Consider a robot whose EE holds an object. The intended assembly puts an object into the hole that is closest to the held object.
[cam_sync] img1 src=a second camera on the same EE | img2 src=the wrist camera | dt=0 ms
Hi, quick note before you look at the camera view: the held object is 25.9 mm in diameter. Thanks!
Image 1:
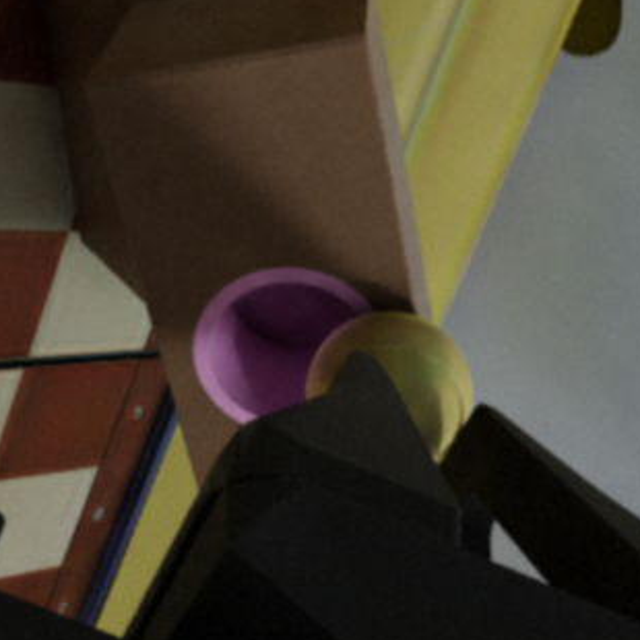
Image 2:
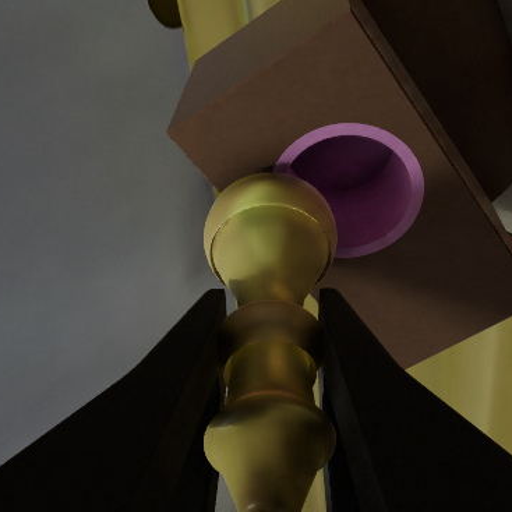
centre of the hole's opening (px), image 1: (290,355)
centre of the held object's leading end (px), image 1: (389,378)
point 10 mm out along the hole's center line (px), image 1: (286,388)
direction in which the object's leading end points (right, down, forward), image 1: [0.09, -0.44, 0.89]
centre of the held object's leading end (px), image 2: (270,223)
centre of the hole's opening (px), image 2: (346,194)
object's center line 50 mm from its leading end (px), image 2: (270,434)
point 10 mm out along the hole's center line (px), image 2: (350,221)
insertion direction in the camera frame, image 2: [-0.03, -0.48, 0.88]
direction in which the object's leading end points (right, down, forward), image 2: [-0.06, -0.50, 0.86]
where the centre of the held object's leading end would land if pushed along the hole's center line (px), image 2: (271,215)
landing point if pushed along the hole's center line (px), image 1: (389,367)
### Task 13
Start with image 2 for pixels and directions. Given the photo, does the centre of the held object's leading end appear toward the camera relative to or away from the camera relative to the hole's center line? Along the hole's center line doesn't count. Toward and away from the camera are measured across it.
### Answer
away
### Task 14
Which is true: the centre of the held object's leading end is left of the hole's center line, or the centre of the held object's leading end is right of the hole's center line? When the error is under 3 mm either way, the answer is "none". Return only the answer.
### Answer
left
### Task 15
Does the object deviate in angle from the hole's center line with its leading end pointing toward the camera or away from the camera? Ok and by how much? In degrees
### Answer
toward, 1.2°
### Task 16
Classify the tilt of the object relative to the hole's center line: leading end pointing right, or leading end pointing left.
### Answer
left
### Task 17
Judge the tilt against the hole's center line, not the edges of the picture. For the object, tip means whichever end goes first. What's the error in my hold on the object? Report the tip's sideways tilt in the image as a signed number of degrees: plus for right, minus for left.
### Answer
-1.5°
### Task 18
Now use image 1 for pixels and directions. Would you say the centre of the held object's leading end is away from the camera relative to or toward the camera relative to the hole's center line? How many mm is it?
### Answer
away, 1.0 mm
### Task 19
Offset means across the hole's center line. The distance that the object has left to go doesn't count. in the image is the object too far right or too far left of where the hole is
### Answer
too far right
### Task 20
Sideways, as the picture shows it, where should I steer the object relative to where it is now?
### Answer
Further left
